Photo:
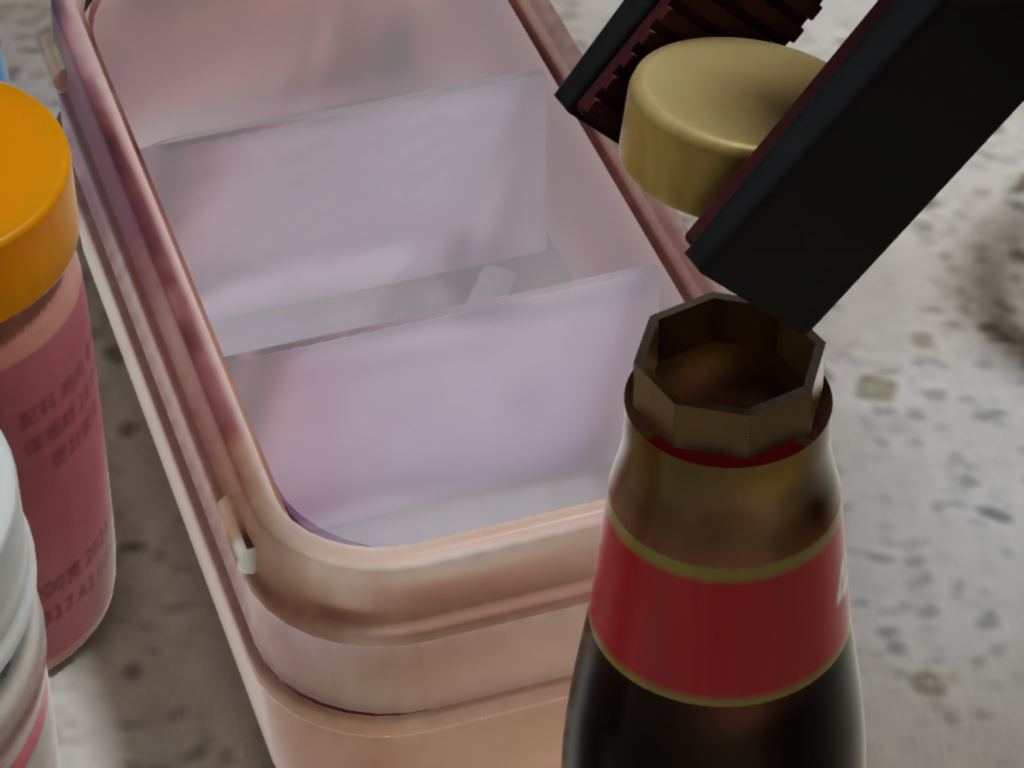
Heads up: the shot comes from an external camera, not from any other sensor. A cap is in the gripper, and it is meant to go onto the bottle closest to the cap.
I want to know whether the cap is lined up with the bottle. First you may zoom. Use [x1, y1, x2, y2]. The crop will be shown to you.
[410, 0, 960, 550]
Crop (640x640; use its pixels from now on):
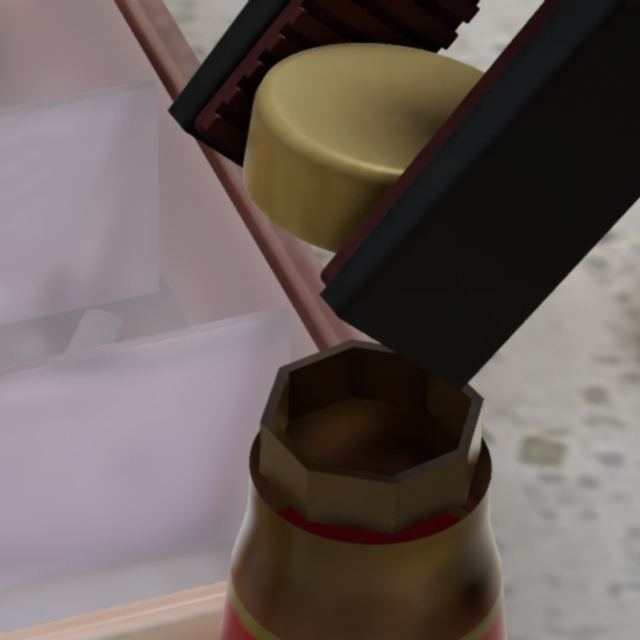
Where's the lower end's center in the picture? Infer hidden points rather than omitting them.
[381, 193]
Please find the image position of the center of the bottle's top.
[372, 409]
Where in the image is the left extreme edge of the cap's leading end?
[241, 174]
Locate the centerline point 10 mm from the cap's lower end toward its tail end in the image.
[394, 120]
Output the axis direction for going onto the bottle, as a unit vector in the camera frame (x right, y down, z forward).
[0.01, 0.76, 0.65]
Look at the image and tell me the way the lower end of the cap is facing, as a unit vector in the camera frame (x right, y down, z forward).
[-0.11, 0.83, 0.55]
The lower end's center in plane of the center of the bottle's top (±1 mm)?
No
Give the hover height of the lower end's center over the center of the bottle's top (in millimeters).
33.7 mm
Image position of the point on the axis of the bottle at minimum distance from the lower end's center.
[381, 192]
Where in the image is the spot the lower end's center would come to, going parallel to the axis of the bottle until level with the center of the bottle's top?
[372, 411]
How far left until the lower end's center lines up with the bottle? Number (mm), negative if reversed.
0.0
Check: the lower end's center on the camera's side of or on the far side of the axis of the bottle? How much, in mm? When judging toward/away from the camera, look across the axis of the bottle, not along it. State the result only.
Camera's side, 0.3 mm
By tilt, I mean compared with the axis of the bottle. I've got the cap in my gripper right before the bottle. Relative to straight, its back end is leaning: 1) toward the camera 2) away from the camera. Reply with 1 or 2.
2
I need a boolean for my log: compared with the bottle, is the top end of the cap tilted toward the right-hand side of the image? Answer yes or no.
yes
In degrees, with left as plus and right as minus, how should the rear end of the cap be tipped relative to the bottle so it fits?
+7°
